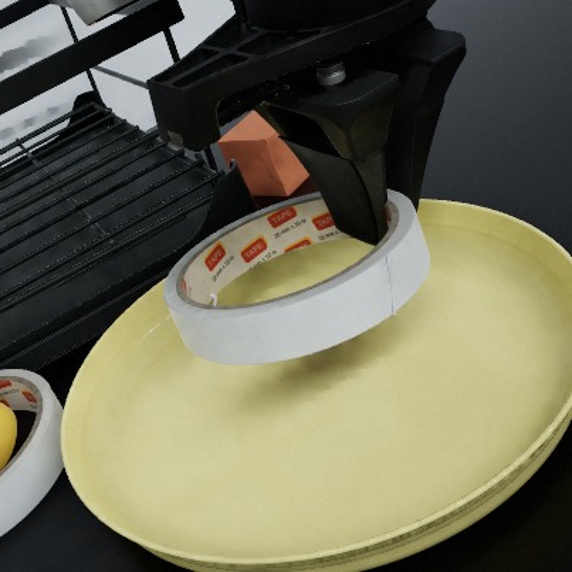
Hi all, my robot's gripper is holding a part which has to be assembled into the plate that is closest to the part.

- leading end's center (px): (301, 291)
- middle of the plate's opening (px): (296, 340)
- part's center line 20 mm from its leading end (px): (282, 243)
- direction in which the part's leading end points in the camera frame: [0.40, 0.87, 0.29]
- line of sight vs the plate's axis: 55.2 deg
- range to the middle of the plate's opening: 29.6 cm
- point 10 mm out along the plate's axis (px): (287, 318)
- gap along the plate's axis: 10 mm
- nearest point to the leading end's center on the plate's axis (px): (287, 317)
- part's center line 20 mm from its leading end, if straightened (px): (283, 245)
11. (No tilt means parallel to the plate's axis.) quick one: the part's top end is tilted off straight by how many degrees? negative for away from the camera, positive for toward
-6.4°
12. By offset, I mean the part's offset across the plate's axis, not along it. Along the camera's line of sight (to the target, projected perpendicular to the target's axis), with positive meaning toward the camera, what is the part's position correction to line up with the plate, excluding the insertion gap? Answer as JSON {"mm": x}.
{"mm": 13}
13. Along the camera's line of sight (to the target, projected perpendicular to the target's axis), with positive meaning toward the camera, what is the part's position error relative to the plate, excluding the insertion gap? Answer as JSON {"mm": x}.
{"mm": -13}
